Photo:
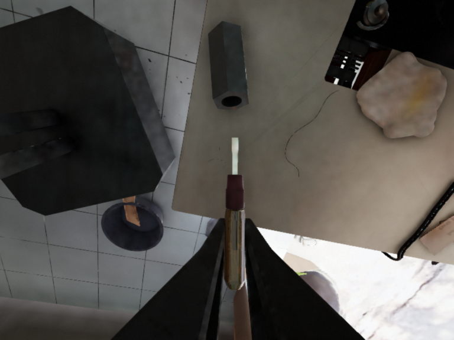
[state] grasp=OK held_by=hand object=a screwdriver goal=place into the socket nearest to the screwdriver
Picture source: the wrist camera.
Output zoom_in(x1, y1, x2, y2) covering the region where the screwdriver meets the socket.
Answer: zoom_in(140, 50, 310, 220)
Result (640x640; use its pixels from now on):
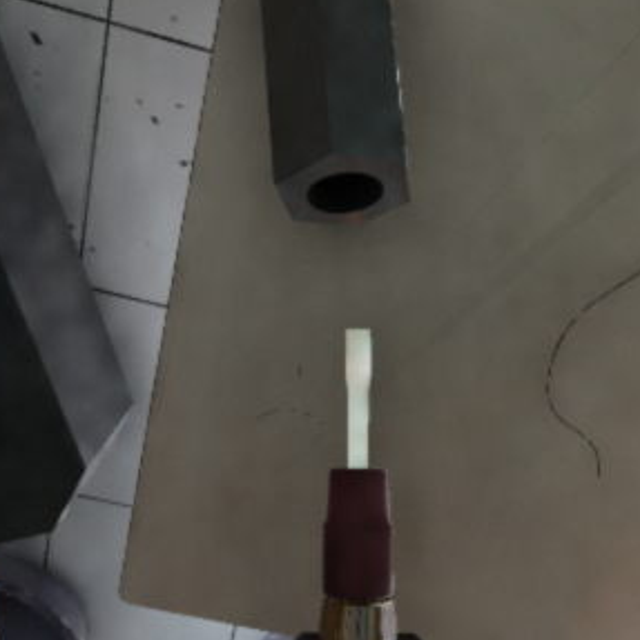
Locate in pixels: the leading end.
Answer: (358, 329)
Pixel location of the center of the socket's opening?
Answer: (345, 193)
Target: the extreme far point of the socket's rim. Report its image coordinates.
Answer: (346, 213)
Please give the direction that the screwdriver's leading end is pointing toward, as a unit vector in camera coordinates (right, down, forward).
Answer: [0.00, -1.00, 0.03]
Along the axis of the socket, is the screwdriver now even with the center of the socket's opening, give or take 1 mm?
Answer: No
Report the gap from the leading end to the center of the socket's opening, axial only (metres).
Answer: 0.0210
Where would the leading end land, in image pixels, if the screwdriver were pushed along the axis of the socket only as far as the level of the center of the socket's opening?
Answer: (347, 207)
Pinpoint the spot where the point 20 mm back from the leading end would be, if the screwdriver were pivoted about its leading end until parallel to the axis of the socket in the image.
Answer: (369, 453)
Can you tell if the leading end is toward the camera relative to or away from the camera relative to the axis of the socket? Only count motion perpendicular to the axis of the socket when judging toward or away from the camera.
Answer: Away
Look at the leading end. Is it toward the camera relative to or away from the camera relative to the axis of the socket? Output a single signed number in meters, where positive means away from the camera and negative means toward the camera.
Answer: 0.0044
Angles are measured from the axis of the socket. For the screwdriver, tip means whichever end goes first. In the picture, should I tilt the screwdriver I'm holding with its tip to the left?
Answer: Yes
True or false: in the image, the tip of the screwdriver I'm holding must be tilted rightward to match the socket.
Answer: False
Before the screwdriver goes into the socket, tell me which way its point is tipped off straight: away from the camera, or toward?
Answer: Toward
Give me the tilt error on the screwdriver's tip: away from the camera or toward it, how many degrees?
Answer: Toward the camera, 7.1°
